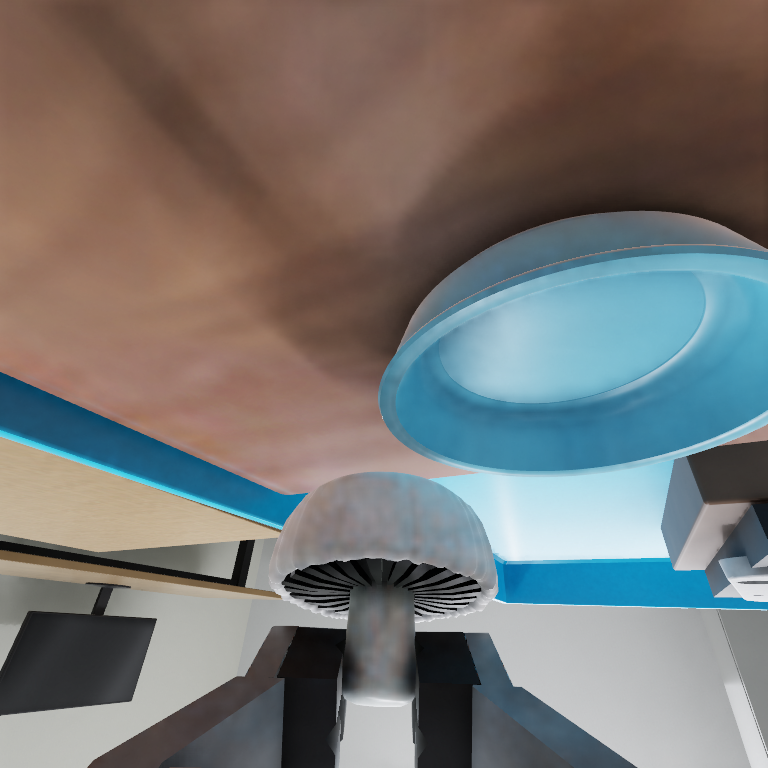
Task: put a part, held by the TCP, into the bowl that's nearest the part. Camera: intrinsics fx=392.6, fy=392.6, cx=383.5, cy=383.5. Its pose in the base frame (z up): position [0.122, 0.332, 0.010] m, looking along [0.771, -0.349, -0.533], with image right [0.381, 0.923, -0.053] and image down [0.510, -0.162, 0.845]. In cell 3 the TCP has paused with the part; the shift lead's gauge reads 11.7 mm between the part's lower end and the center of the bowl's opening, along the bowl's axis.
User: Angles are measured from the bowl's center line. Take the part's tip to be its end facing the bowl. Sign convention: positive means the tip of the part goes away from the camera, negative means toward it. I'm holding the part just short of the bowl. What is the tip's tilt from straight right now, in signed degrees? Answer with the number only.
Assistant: 11

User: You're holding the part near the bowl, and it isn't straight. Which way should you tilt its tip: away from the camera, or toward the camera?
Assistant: toward

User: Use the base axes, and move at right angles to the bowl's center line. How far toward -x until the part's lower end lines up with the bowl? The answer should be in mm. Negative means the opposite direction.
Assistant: +13

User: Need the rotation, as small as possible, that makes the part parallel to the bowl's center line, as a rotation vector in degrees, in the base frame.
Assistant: [5, 10, 0]

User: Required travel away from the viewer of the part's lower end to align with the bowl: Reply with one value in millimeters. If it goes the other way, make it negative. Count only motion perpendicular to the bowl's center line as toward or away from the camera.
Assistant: -21

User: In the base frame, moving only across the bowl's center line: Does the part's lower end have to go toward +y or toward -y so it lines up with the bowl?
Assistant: +y

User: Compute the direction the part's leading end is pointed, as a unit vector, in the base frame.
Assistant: [0.17, -0.09, -0.98]

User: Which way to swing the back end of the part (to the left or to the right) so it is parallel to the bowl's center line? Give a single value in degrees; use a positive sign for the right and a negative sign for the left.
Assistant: -3

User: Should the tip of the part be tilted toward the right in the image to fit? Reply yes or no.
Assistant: yes

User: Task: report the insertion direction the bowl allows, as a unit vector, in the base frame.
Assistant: [0.00, 0.00, -1.00]

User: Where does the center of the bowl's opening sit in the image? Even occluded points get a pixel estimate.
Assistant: [573, 412]

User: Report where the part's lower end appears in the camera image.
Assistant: [385, 506]

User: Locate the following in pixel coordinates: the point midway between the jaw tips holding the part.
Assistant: [380, 662]

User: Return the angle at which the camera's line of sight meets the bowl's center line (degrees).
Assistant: 63

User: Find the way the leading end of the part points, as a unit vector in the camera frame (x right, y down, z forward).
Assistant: [0.04, -0.73, 0.68]

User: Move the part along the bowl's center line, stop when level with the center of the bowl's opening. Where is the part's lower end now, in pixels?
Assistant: [387, 459]
